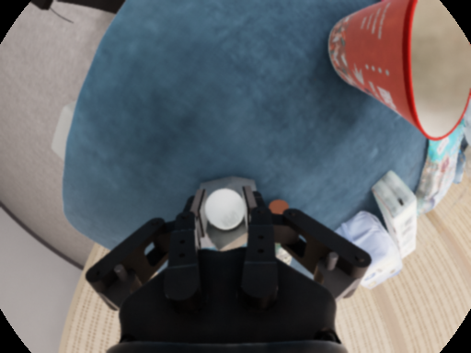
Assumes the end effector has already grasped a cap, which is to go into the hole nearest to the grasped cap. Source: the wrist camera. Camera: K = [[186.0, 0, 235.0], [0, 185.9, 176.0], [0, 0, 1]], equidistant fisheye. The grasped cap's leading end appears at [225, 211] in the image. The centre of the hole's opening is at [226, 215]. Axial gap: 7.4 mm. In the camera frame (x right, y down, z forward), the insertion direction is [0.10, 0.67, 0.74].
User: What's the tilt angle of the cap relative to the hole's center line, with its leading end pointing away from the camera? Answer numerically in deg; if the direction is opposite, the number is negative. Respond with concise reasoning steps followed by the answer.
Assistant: If it were straight, the cap would be seen about 32° from end-on
It's seen about 9° from end-on
Its back end leans 32 - 9 = 23° closer to the camera, so its leading end points farther from the camera
So: 23

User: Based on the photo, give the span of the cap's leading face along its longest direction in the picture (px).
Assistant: 37 px

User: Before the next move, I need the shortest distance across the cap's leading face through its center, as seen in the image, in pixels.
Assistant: 36 px

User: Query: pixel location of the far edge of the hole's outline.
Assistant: [222, 201]

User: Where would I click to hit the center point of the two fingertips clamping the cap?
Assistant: [224, 201]

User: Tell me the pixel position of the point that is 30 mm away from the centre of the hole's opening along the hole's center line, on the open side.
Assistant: [221, 195]

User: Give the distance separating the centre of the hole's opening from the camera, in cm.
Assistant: 16.1 cm

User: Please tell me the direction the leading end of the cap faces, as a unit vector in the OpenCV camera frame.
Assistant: [0.01, 0.32, 0.95]

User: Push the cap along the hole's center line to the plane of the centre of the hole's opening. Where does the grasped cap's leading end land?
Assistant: [227, 215]

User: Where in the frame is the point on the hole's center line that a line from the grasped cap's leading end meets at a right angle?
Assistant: [225, 211]

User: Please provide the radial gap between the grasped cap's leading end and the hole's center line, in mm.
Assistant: 0.3 mm
